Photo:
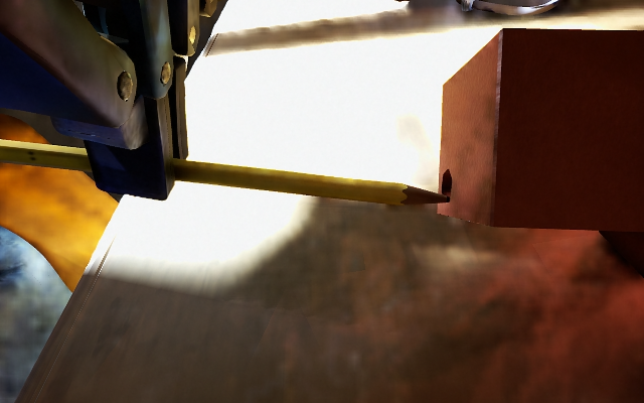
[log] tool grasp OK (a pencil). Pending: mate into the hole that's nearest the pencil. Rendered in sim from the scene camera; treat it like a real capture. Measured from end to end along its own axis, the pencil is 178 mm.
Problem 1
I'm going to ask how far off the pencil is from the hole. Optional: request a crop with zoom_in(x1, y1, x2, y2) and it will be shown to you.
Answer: zoom_in(350, 150, 480, 280)
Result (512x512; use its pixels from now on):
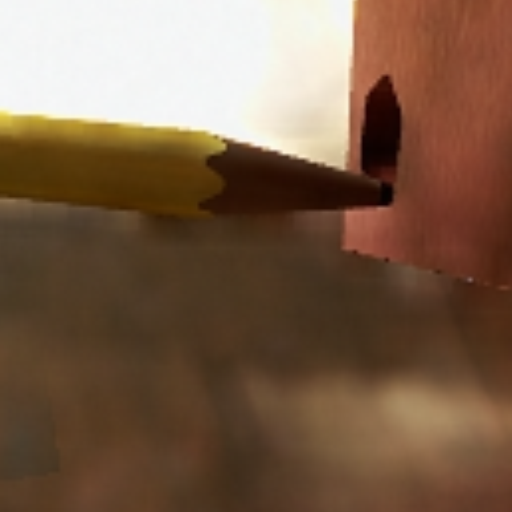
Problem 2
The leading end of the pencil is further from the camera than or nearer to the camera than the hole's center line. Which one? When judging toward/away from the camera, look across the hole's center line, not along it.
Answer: nearer
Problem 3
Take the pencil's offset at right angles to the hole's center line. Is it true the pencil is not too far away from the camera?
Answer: Yes
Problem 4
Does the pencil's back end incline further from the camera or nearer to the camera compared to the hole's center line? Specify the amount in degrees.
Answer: nearer, 2°
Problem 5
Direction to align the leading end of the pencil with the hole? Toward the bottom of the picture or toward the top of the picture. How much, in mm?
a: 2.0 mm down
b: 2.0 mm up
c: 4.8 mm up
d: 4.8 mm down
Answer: c
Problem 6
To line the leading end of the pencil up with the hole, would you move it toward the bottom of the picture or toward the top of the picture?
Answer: up
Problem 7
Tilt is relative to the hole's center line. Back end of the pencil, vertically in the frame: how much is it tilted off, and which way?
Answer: 4°, up
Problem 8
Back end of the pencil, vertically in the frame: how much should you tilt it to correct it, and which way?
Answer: 4°, down
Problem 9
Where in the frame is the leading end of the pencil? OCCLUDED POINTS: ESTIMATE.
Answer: (395, 195)
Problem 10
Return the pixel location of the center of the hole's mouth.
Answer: (379, 139)
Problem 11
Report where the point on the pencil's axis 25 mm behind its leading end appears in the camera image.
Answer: (101, 163)
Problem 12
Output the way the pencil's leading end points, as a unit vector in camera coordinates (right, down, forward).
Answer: [0.99, 0.11, 0.02]
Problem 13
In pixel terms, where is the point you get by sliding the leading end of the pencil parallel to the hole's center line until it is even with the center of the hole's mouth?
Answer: (409, 196)
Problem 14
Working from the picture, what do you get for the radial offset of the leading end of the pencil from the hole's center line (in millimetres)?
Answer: 9.8 mm
